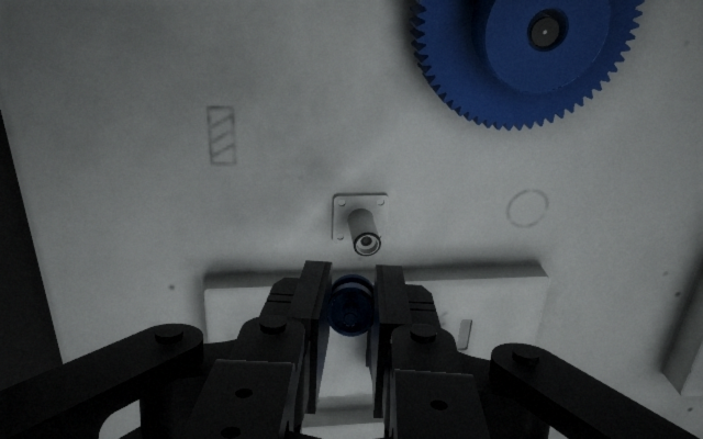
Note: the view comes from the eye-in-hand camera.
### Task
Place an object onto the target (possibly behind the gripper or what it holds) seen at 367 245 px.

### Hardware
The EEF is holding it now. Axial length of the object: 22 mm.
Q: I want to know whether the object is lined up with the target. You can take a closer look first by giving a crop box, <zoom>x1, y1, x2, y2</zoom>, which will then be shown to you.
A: <zoom>240, 200, 470, 430</zoom>
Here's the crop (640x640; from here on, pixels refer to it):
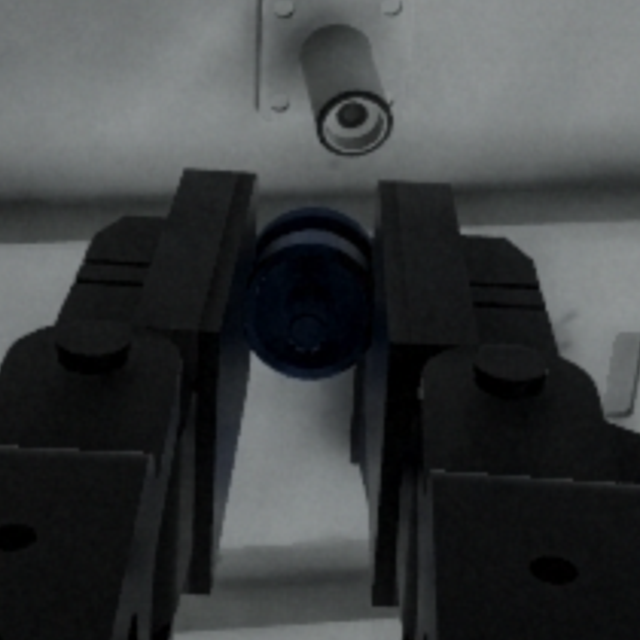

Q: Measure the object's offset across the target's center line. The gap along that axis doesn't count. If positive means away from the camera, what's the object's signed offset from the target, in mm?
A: +1.9 mm

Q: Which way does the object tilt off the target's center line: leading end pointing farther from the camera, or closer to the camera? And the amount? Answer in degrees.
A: Farther, 25°

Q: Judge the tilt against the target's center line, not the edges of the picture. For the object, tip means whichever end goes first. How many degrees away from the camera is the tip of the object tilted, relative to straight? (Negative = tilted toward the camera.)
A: 25°
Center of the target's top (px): [355, 126]
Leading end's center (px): [313, 274]
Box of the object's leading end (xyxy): [244, 206, 383, 343]
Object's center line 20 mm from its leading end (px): [307, 328]
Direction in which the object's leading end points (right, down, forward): [0.03, -0.10, 0.99]
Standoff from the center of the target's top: 21.1 mm
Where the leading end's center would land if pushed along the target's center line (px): [288, 157]
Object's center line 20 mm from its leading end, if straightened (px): [343, 412]
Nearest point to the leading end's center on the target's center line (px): [387, 240]
